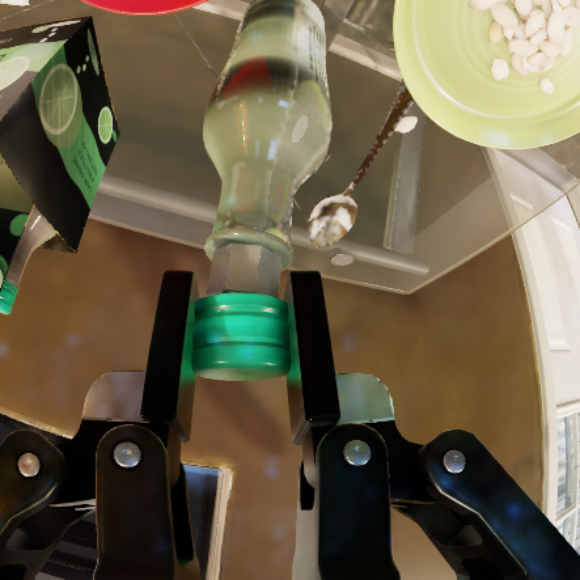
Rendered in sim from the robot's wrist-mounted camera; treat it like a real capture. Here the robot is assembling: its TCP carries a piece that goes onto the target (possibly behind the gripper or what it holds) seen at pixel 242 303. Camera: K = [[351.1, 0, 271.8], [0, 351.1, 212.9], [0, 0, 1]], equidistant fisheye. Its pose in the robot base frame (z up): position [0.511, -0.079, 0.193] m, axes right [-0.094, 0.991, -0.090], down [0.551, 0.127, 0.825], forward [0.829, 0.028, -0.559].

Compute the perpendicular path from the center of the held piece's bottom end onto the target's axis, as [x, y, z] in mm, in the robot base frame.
[5.3, 0.1, 0.0]
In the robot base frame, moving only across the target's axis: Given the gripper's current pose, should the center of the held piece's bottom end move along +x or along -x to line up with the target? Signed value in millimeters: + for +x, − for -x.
5.3
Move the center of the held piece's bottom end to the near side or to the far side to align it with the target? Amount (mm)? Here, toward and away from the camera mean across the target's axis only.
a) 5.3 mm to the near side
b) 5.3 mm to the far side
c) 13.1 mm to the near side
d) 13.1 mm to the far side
b
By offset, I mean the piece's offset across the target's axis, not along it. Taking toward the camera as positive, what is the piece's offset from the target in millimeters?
5.3 mm
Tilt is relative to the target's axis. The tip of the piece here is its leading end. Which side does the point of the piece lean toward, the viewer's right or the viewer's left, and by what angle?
The viewer's left, 7°
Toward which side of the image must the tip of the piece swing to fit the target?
Right
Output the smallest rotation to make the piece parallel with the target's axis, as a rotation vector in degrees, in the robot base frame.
[7, 1, 0]
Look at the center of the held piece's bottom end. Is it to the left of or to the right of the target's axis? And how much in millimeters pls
0.3 mm left
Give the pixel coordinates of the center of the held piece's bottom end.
[240, 310]
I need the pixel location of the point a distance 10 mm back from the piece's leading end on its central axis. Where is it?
[240, 348]
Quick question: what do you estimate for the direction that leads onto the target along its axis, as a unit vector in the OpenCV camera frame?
[0.09, -0.82, 0.56]
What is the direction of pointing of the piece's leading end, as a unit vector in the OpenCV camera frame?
[-0.04, -0.82, 0.57]
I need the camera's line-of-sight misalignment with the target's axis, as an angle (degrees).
71
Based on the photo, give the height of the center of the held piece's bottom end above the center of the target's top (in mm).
3.7
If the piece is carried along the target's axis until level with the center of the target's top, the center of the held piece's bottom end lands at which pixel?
[242, 296]
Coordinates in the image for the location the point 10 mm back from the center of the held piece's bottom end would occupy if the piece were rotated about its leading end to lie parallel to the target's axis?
[235, 348]
